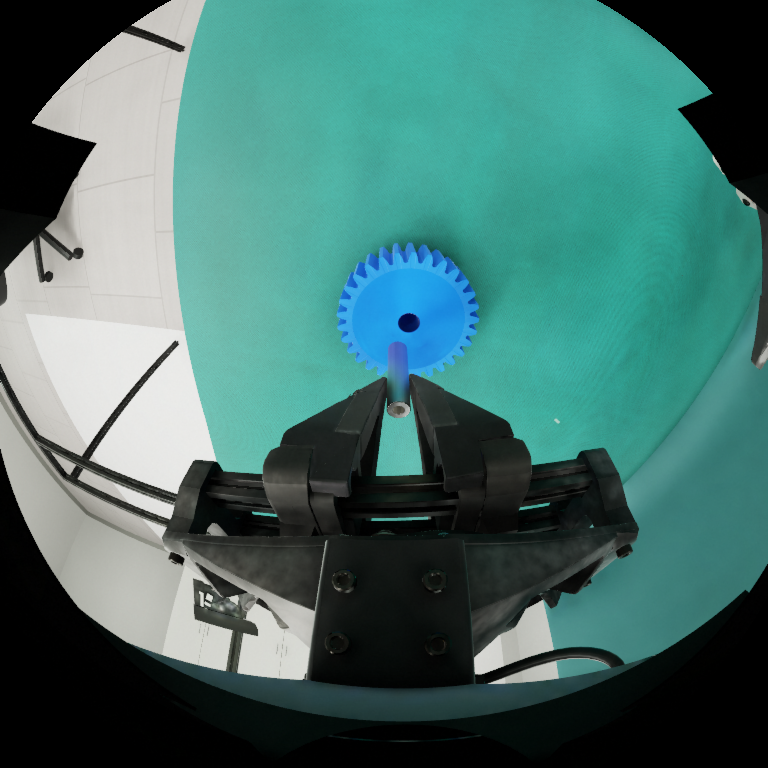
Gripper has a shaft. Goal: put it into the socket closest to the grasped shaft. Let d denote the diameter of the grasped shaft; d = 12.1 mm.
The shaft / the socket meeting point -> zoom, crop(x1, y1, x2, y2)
crop(310, 280, 440, 410)
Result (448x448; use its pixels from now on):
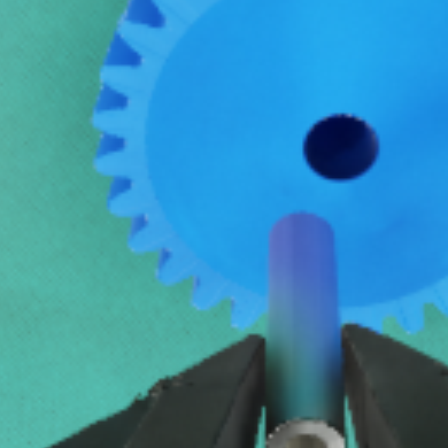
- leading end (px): (301, 238)
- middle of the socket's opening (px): (341, 148)
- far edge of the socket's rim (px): (343, 179)
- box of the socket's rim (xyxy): [305, 116, 376, 179]
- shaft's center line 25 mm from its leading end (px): (303, 324)
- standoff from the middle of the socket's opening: 20 mm
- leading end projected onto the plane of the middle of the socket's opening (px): (298, 186)
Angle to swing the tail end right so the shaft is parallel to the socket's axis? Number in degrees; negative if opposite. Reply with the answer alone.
1.3
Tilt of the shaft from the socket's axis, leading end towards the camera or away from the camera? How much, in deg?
3.0 degrees towards
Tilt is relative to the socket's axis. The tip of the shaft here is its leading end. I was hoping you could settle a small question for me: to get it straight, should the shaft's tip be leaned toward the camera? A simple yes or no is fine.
No
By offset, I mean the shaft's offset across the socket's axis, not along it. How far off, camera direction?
8 mm too far from the camera.
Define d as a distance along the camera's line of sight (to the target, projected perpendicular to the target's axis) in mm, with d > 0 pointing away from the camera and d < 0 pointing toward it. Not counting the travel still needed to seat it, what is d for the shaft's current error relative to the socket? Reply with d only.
8
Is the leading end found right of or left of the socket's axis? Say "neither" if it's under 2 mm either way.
left
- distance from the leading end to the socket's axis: 12 mm
